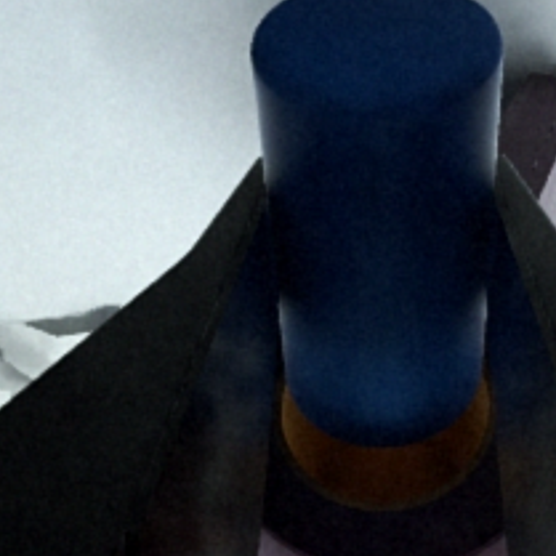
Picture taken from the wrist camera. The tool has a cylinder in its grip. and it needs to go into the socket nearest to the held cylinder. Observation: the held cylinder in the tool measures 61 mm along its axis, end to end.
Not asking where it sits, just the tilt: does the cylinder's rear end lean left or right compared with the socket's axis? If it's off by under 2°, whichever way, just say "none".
none

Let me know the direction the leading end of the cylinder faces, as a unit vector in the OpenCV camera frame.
[0.03, 0.80, 0.60]

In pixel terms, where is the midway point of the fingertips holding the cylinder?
[389, 194]

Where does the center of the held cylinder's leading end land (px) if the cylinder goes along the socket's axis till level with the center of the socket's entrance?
[384, 372]

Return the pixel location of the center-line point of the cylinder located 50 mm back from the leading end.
[379, 108]

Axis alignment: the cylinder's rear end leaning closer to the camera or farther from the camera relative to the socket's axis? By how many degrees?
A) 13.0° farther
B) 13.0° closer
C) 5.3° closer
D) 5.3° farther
D

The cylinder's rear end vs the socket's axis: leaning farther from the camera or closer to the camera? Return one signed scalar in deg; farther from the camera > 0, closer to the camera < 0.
5.3

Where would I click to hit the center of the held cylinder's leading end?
[384, 368]

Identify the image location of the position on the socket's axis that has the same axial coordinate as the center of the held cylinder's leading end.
[385, 399]

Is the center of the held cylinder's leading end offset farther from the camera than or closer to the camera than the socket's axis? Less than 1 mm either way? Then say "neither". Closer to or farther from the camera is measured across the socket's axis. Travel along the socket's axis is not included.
Farther

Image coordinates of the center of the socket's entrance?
[385, 403]

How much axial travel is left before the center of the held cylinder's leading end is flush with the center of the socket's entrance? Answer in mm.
1 mm
